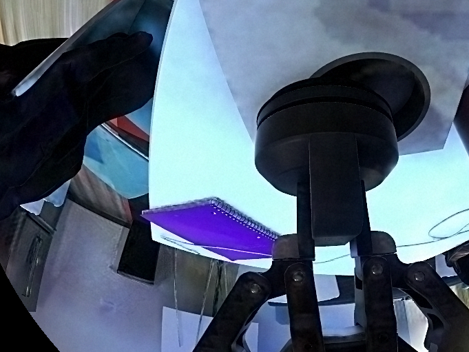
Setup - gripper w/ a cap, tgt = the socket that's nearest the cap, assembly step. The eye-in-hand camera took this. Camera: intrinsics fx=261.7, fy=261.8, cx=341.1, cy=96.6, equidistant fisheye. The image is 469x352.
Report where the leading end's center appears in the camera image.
(324, 116)

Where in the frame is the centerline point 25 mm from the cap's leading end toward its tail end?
(326, 154)

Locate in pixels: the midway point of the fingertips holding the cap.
(329, 186)

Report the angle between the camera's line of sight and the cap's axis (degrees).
56.5

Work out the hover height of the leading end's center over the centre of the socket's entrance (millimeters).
9.4

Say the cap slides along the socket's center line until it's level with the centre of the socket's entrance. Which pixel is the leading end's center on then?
(323, 105)

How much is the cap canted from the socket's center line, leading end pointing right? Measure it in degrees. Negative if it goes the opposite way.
1.1

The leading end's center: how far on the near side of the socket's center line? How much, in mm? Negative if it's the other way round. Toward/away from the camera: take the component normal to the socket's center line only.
10.0

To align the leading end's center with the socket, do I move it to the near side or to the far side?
far side

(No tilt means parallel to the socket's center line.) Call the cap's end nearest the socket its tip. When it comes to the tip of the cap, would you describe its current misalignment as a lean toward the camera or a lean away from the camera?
Toward

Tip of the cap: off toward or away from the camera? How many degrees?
Toward, 11.1°
